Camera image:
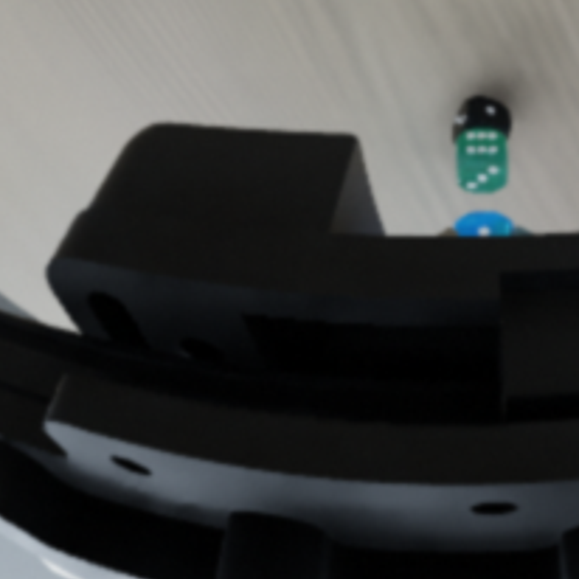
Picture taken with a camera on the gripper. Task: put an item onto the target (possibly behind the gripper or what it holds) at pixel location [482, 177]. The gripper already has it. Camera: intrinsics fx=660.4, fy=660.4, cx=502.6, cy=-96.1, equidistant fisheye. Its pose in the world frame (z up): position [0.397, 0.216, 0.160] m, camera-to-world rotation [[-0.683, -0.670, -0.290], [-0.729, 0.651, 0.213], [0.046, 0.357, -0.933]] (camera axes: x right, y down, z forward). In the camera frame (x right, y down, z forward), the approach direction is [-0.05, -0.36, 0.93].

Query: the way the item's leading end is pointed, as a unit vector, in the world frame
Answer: [0.01, -0.01, -1.00]
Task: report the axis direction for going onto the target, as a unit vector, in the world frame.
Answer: [0.00, 0.00, -1.00]
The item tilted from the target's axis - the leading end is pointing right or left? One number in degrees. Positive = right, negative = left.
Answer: 0
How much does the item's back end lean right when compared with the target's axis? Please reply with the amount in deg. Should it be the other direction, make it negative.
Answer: 0
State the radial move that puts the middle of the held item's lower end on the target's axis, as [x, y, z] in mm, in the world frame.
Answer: [-2.6, 2.2, 0.0]
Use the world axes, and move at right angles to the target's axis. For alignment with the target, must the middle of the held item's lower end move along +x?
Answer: no
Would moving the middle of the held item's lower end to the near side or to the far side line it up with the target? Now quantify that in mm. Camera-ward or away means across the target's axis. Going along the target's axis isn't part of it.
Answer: far side, 3.4 mm
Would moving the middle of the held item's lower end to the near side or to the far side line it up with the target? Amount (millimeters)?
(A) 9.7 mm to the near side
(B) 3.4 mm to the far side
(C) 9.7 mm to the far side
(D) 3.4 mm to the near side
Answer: B
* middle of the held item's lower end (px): (483, 227)
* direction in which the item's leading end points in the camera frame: [-0.04, -0.37, 0.93]
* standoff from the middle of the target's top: 21.3 mm
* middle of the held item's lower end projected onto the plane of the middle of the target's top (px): (481, 169)
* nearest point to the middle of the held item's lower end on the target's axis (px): (484, 236)
